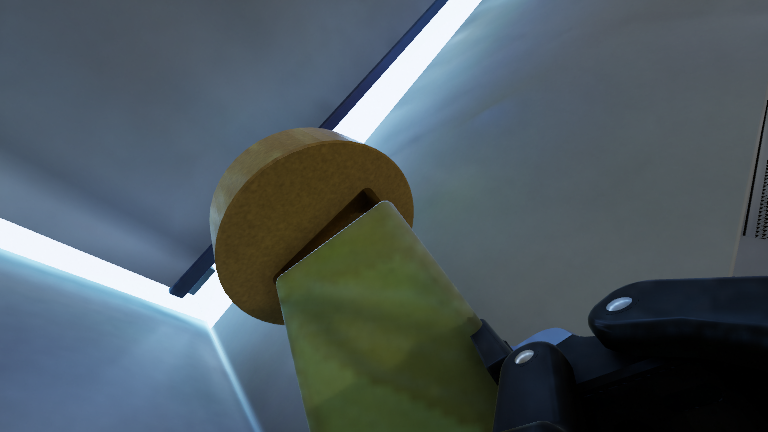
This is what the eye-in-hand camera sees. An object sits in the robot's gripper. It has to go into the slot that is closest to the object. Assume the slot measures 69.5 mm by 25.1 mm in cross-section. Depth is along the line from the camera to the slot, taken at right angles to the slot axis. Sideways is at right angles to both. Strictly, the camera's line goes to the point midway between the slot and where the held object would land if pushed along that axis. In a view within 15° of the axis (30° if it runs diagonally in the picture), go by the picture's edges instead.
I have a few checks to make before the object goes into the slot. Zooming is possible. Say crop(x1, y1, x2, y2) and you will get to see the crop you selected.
crop(120, 32, 520, 432)
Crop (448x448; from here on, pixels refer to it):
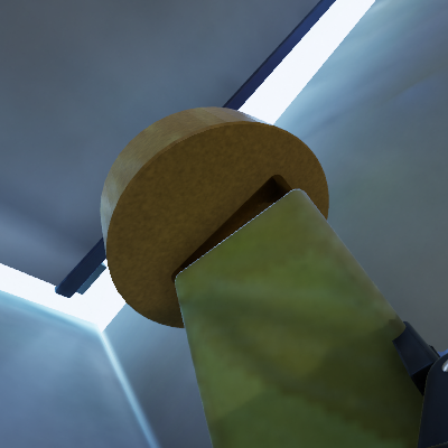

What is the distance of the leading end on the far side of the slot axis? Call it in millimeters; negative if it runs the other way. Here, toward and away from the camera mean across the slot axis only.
-4.6

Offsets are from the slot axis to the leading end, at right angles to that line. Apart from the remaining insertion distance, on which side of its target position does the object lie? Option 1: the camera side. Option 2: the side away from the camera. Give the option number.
1

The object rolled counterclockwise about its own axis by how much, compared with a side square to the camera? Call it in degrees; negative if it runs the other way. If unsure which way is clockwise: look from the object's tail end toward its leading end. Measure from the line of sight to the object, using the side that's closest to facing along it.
17

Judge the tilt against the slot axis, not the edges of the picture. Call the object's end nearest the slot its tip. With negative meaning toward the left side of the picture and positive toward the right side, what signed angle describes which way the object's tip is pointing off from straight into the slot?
+11°

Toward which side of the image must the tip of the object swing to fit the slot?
Left

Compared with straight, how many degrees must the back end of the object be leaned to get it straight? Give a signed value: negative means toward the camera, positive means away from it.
-10°

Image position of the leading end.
(246, 240)

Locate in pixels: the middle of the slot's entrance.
(240, 237)

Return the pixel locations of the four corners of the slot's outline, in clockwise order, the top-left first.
(166, 279), (277, 170), (301, 201), (204, 300)

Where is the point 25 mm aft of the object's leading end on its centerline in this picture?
(267, 284)

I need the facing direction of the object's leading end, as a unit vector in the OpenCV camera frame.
[-0.44, -0.63, 0.64]

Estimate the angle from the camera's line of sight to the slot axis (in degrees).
39

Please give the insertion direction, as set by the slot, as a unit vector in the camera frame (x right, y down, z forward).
[-0.54, -0.41, 0.74]

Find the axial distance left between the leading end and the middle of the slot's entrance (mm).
10.2

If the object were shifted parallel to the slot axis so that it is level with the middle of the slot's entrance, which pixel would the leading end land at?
(237, 229)

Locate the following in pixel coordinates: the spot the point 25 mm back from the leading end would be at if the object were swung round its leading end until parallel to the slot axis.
(273, 271)

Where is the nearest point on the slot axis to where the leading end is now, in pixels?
(249, 247)
